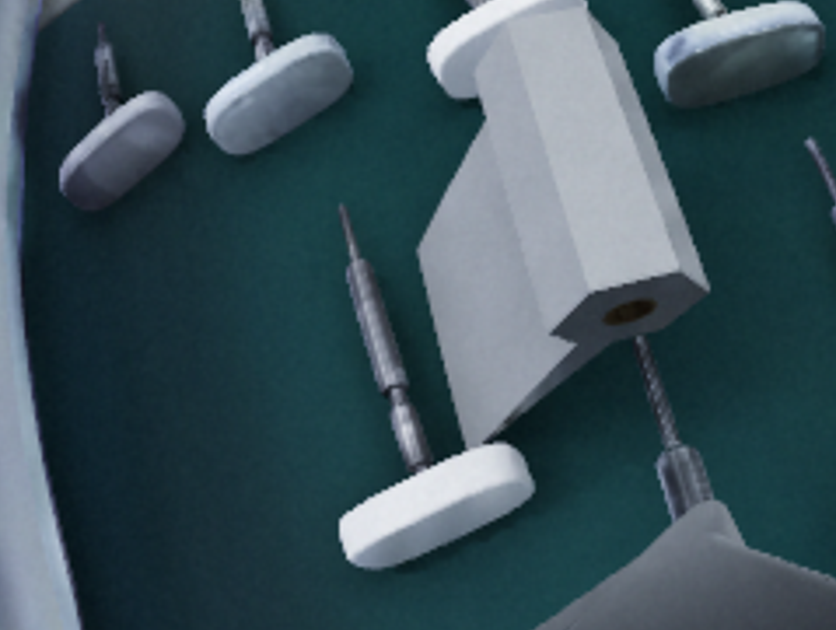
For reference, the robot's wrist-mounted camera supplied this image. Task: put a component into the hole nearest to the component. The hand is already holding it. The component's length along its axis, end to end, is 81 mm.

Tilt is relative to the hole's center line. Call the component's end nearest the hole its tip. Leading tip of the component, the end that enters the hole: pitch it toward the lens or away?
Toward the lens
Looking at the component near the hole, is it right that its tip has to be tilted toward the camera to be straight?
Yes
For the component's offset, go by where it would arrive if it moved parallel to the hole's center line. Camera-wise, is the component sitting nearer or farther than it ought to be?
farther
